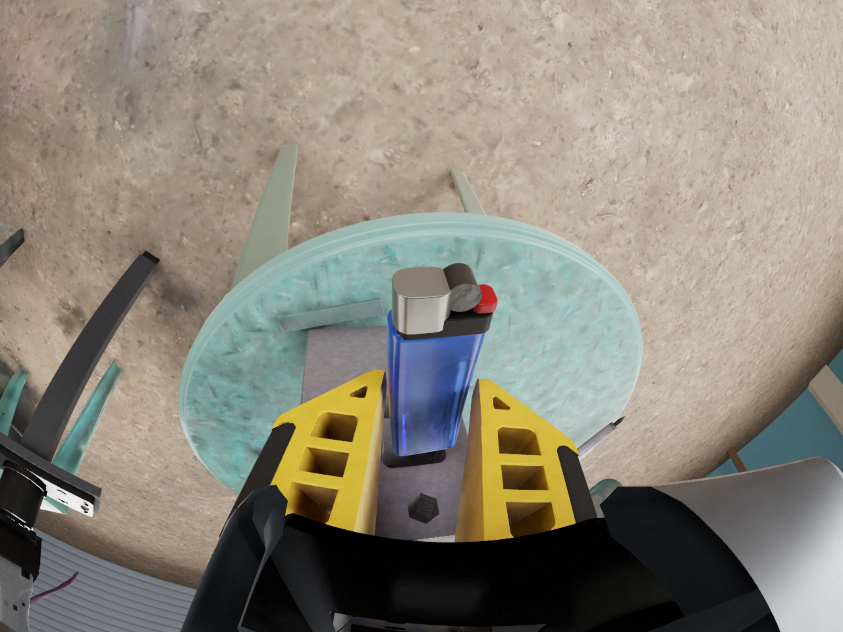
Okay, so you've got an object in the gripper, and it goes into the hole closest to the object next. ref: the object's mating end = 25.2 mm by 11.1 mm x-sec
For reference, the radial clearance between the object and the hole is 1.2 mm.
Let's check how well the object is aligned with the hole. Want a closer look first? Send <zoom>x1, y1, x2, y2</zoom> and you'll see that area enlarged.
<zoom>210, 190, 600, 580</zoom>
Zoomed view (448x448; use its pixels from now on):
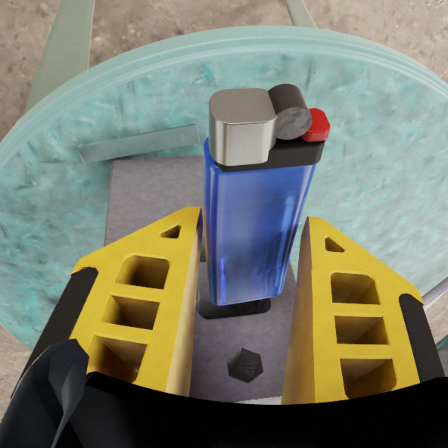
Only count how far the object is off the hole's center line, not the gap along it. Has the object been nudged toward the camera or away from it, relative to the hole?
Toward it
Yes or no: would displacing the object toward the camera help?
No
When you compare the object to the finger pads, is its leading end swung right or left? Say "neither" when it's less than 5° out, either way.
neither
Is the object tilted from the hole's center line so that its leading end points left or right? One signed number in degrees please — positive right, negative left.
1
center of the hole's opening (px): [233, 301]
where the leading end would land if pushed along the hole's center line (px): [240, 310]
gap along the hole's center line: 15 mm
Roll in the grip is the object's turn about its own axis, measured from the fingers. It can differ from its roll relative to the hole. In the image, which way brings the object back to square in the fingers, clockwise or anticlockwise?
clockwise
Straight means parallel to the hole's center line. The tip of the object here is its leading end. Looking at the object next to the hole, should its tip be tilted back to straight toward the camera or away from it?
Its tip should be tilted back toward the camera.
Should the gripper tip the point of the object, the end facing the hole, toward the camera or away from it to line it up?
Toward the camera
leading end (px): [245, 288]
